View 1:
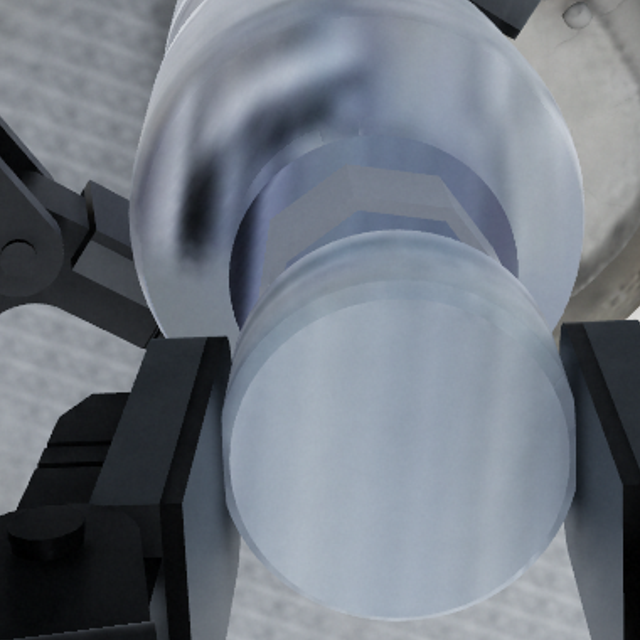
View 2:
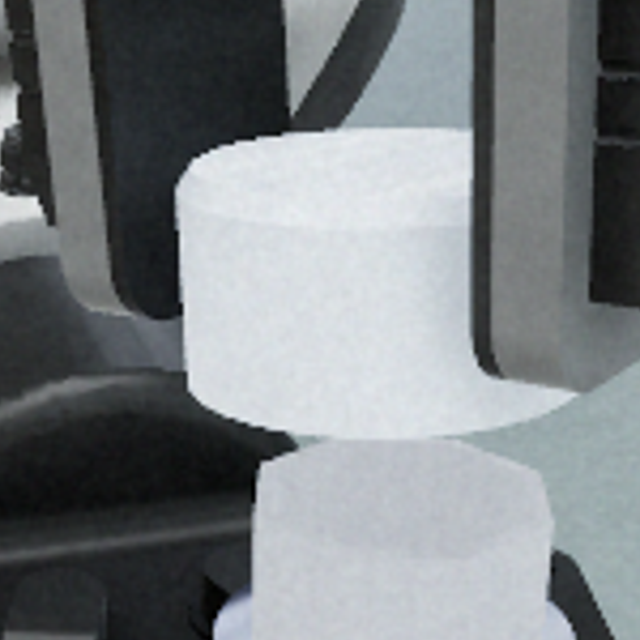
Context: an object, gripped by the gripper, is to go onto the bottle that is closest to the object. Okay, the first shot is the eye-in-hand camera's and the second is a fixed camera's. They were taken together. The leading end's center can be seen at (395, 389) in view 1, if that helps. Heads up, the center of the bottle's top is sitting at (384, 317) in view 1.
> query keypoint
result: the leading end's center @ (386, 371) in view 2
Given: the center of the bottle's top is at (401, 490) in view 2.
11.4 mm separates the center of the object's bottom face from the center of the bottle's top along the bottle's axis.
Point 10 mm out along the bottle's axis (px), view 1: (393, 351)
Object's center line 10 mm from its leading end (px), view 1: (398, 431)
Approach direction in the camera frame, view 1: [-0.09, -0.21, 0.97]
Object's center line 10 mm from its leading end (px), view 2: (384, 247)
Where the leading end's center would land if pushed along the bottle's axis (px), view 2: (381, 503)
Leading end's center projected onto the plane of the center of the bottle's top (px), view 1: (386, 348)

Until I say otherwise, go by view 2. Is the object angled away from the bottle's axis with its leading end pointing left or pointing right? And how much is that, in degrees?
3° right

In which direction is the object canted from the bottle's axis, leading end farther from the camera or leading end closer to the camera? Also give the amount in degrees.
2° closer

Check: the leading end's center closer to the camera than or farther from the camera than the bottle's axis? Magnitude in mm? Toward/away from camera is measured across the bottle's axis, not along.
2.8 mm closer

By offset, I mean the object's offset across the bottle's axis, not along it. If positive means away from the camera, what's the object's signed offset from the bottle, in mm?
-2.8 mm

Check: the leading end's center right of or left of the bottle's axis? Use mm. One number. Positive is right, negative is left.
-1.7

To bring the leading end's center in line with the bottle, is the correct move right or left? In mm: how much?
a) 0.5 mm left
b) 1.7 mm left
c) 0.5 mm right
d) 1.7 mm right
d
